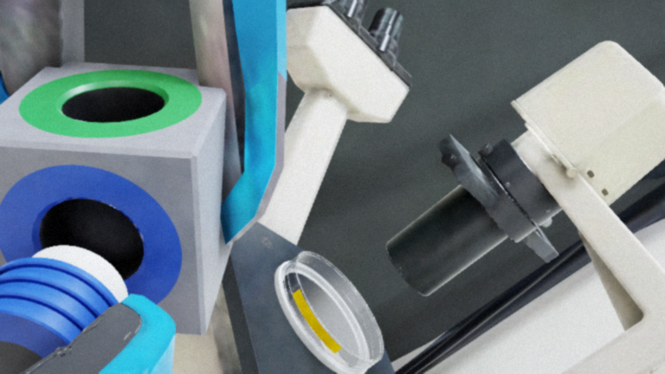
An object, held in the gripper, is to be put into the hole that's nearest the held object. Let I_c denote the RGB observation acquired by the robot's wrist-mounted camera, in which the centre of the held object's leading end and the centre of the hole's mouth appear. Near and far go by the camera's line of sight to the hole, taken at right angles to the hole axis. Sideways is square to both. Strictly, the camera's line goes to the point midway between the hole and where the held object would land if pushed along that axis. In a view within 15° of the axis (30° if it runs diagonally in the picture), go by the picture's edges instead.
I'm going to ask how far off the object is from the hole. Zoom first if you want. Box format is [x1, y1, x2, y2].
[0, 74, 300, 374]
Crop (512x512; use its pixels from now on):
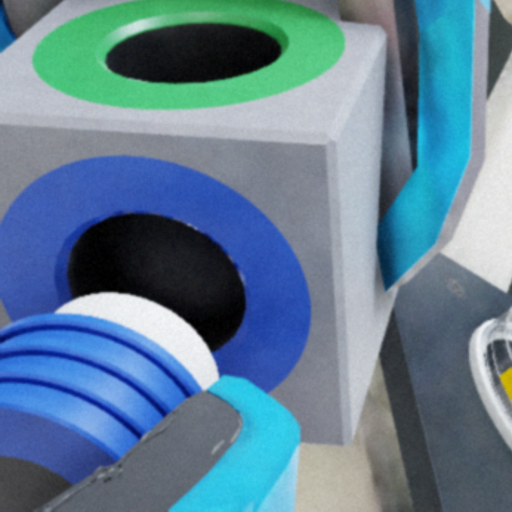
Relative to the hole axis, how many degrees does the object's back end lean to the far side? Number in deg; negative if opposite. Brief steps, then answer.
If it were straight, the object would be seen about 44° from end-on
It's seen about 42° from end-on
Its back end leans 44 - 42 = 2° to the near side, so its leading end points to the far side
=> -2
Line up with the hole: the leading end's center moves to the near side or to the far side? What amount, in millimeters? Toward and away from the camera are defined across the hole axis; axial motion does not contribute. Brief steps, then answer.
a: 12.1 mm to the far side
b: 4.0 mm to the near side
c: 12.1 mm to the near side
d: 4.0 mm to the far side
Leading end at [131, 368], hole at [153, 294]
Gap along the axis ≈ 15.3 mm
Pushed straight in, it lands at [161, 317]
Its miss has a component of 17.1 px to the far side
Scale that way ≈ 4.23 px/mm
Offset = 17.1 / 4.23 = 4.0 mm
=> b
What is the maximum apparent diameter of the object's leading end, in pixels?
188 px
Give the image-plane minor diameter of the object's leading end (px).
142 px
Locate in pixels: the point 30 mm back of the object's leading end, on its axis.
[49, 481]
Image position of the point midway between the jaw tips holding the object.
[75, 444]
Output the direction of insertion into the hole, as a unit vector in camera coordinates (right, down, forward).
[0.04, -0.49, 0.87]
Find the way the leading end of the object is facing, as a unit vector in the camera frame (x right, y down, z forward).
[0.08, -0.44, 0.90]
